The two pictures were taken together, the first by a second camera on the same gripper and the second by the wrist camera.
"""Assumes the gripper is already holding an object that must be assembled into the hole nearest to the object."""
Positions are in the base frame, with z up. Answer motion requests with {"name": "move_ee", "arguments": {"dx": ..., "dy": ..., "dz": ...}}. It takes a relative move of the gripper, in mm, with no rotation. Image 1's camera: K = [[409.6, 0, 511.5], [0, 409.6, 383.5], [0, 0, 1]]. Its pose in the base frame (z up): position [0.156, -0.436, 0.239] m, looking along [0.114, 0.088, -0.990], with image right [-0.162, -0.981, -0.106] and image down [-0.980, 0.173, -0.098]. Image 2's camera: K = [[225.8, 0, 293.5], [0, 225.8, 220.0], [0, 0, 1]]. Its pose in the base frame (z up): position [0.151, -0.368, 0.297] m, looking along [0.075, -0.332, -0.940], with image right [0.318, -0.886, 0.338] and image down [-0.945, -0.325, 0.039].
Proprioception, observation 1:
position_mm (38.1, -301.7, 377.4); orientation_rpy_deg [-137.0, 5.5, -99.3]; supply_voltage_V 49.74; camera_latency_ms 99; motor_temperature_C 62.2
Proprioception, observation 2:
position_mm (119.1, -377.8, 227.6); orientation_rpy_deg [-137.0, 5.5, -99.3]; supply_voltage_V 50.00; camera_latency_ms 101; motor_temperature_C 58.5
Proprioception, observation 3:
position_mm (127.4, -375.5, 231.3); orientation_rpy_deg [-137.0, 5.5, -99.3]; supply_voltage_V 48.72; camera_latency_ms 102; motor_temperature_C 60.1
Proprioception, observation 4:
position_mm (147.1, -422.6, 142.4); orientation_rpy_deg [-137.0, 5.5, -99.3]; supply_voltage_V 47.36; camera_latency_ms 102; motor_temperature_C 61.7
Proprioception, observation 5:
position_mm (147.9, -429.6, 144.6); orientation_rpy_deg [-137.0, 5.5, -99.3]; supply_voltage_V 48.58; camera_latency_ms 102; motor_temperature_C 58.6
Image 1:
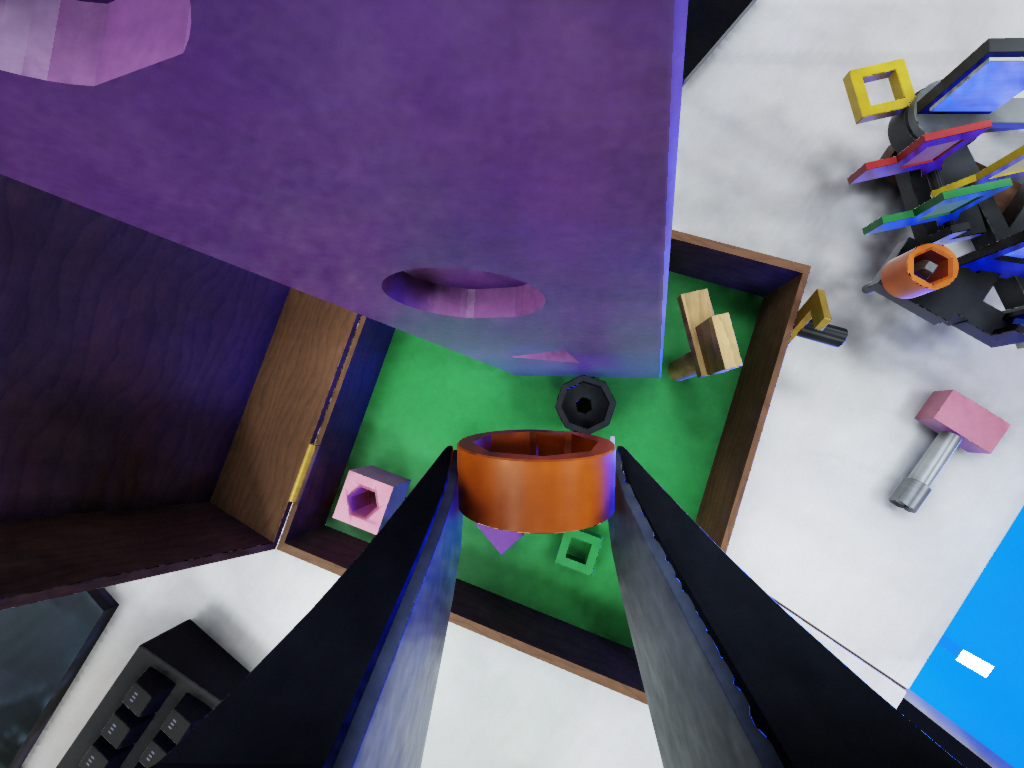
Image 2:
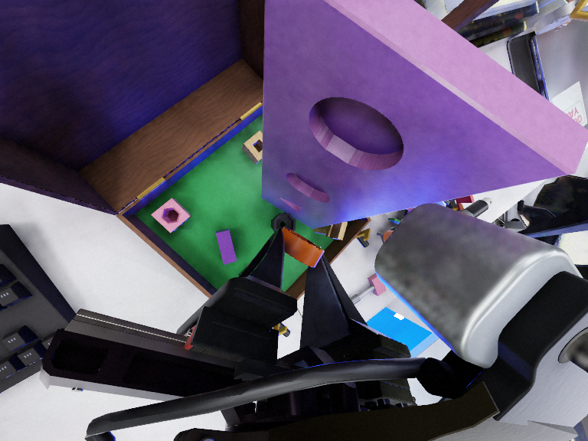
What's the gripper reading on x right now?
147.9 mm
